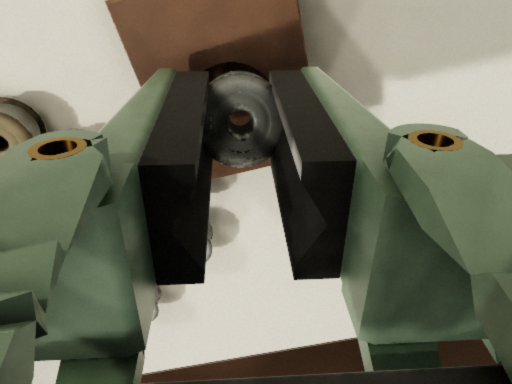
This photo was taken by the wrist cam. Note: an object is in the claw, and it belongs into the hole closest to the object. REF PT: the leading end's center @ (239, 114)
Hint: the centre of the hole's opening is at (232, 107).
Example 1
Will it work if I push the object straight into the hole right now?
No. Tilt the object's rear end 16° to the far side, pivoting on its leading end. Shift the object 2 mm left. Then slide it straight in.
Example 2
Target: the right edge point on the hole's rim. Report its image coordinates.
(277, 104)
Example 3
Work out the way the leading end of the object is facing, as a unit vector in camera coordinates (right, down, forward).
[-0.06, -0.34, 0.94]
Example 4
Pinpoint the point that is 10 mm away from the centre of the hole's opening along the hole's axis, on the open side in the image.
(232, 123)
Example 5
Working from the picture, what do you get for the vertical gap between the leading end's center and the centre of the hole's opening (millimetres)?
6 mm
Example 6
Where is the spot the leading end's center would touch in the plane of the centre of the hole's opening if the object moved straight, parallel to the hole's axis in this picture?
(238, 104)
